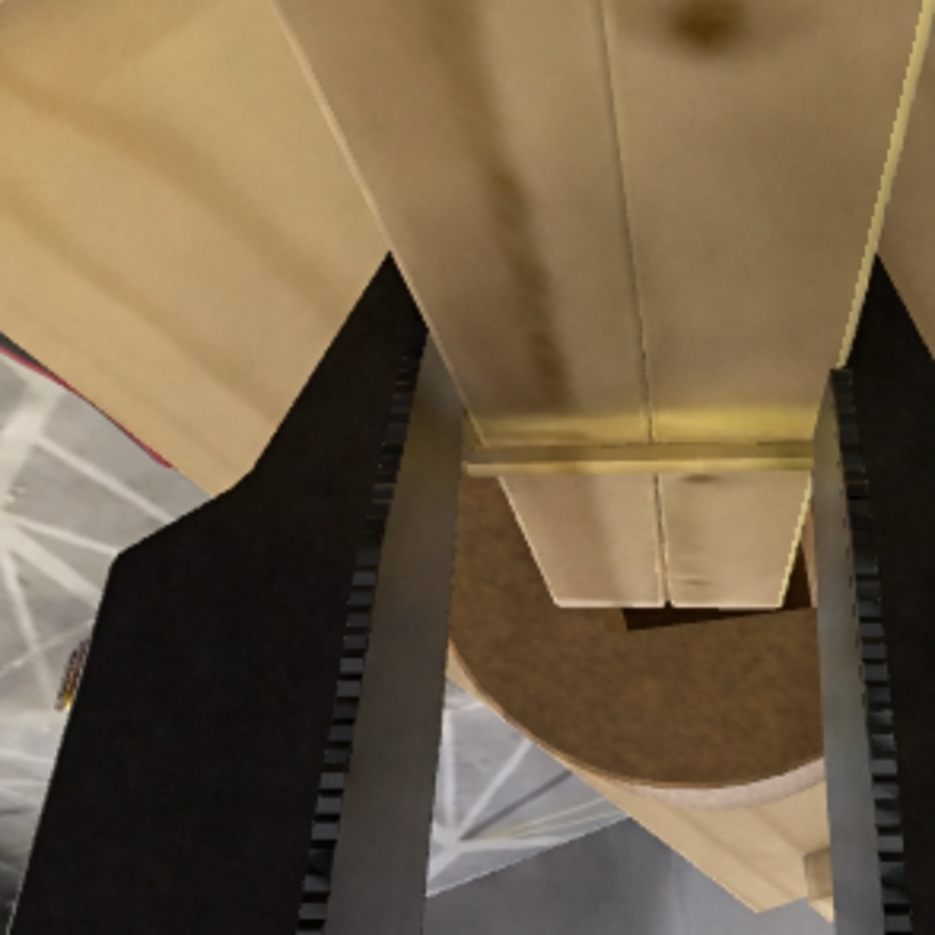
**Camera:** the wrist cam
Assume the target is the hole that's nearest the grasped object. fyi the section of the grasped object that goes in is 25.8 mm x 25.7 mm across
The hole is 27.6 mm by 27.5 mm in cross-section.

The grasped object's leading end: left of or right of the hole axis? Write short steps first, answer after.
Leading end at (659,487), hole at (690,504)
Gap along the axis ≈ 15.6 mm
Pushed straight in, it lands at (671,523)
Its miss has a component of 23.5 px left
Scale that way ≈ 8.61 px/mm
Offset = 23.5 / 8.61 = 2.7 mm
Final answer: Left
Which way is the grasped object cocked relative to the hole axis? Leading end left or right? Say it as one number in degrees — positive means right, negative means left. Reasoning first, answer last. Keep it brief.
Leading end at (659,487)
50 mm back along its center line: (640,292)
If it were straight, that would be at (595,301)
The difference has a component of 46.0 px right
At about 14.0 px/mm, that's 46.0 / 14.0 = 3.3 mm
Its rear end leans asin(3.3 / 50) = 4° that way, so its leading end points left
Final answer: -4
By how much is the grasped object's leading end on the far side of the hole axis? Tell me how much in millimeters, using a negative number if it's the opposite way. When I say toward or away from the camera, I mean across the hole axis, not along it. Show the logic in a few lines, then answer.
Leading end at (659,487), hole at (690,504)
Gap along the axis ≈ 15.6 mm
Pushed straight in, it lands at (671,523)
Its miss has a component of 12.1 px closer to the camera
Scale that way ≈ 8.32 px/mm
Offset = 12.1 / 8.32 = 1.5 mm
Final answer: -1.5
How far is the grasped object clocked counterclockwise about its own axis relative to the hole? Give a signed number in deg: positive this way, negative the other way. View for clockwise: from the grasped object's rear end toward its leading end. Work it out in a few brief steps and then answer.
Across its leading end, its midline runs from (537,486) to (781,488)
Matched to the hole, that would run from (537,501) to (780,473)
So it's rolled about 7° clockwise
Final answer: -7
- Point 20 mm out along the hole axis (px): (676,455)
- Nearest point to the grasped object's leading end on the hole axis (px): (680,467)
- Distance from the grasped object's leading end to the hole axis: 3.1 mm
